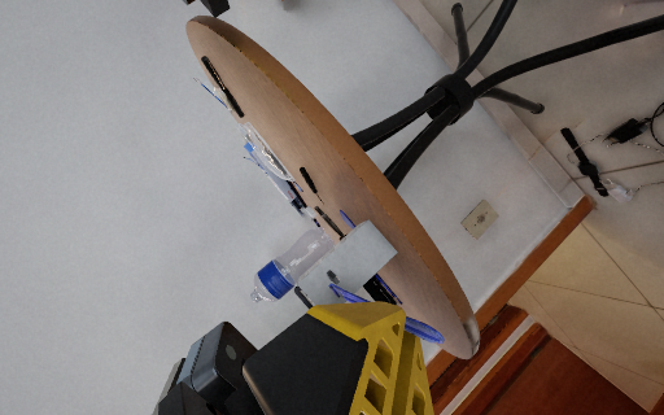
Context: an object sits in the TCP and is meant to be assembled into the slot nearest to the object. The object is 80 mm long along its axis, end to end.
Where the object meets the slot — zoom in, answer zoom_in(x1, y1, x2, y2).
zoom_in(280, 220, 410, 350)
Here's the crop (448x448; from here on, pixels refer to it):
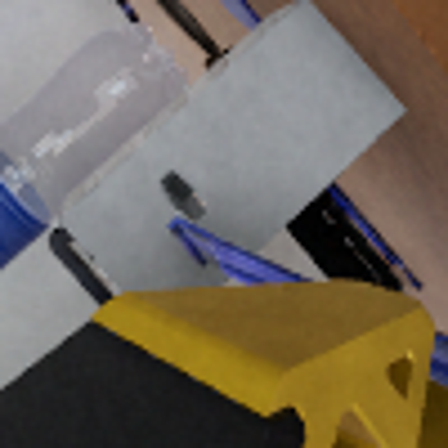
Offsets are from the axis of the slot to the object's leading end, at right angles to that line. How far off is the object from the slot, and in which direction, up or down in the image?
4 mm down
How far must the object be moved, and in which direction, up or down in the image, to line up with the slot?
4 mm up
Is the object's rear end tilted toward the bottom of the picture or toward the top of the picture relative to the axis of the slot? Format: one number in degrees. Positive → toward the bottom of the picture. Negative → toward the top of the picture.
6
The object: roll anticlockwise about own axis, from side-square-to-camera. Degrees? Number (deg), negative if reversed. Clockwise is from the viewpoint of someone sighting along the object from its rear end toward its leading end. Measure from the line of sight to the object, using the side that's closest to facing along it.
-22
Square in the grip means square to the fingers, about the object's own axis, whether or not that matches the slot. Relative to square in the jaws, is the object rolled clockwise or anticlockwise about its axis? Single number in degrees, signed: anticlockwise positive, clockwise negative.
0
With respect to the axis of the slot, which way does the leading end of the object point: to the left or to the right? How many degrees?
27° left
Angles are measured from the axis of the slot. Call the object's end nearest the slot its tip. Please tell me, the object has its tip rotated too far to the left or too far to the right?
Too far to the left.
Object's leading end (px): (186, 240)
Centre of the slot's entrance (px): (182, 196)
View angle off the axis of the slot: 8°
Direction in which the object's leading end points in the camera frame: [-0.52, 0.03, 0.85]
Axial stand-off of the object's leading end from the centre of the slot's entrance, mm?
Hard to tell from nearly end-on: probably 29 to 51 mm. A look from the side would settle it.
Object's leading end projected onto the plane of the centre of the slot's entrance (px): (174, 214)
